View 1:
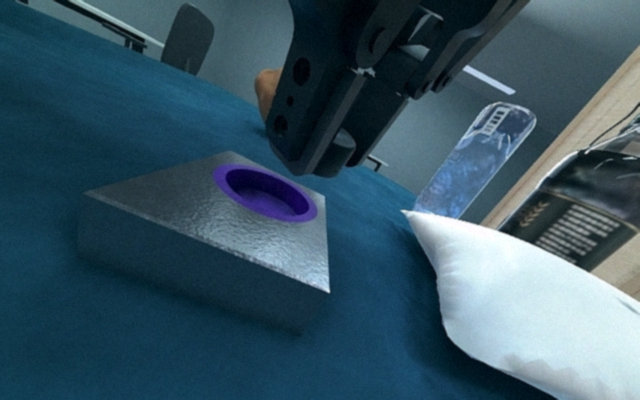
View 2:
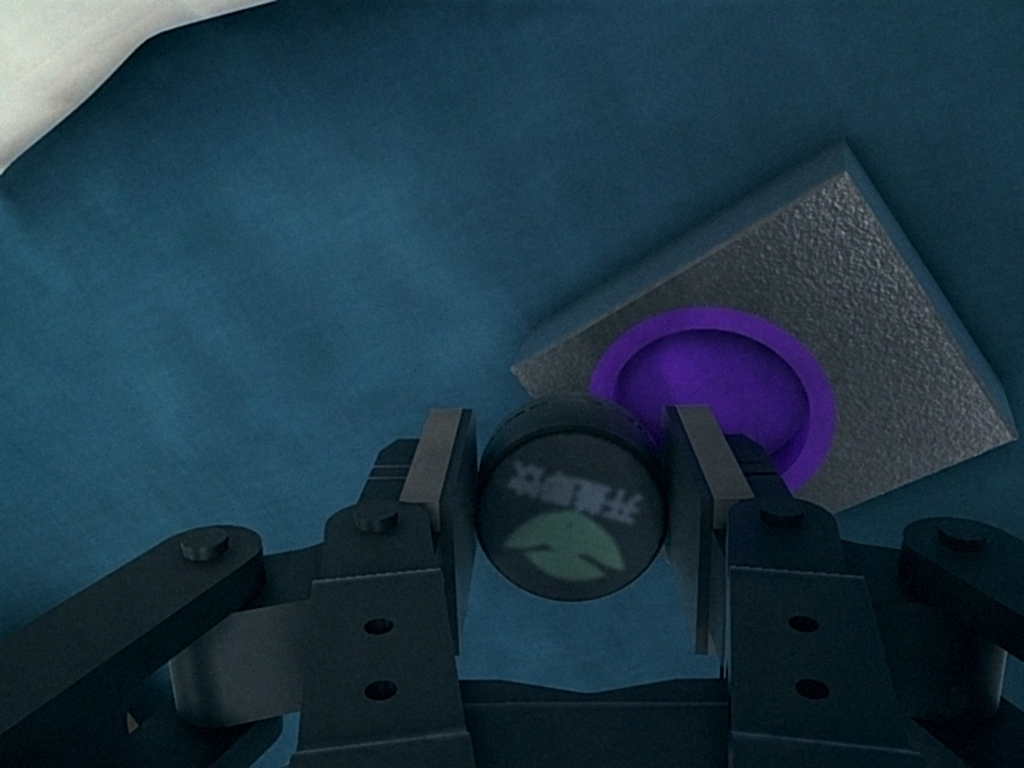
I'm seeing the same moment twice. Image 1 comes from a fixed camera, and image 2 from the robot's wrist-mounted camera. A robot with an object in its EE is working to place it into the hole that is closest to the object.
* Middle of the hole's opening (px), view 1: (270, 190)
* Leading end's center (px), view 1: (311, 156)
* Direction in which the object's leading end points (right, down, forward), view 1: [-0.48, 0.68, 0.56]
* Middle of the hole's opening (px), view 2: (707, 416)
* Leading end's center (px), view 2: (570, 477)
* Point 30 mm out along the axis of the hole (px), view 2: (690, 526)
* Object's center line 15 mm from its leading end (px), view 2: (570, 519)
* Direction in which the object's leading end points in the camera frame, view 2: [0.05, -0.33, 0.94]
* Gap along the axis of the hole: 16.5 mm
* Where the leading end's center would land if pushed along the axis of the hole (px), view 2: (589, 423)
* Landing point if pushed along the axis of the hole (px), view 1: (296, 186)
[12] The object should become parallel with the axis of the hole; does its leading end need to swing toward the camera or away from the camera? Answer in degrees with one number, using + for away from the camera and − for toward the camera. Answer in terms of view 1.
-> -17
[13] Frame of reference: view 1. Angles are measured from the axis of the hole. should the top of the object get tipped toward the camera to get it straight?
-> no
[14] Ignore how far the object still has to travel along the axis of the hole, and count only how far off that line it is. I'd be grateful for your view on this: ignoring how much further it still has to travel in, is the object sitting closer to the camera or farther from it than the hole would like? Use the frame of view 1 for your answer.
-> farther
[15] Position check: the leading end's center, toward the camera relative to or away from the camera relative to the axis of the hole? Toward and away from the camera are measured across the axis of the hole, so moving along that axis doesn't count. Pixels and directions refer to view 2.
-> Away
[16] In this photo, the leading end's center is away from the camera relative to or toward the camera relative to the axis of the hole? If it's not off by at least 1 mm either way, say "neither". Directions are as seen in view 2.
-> Away
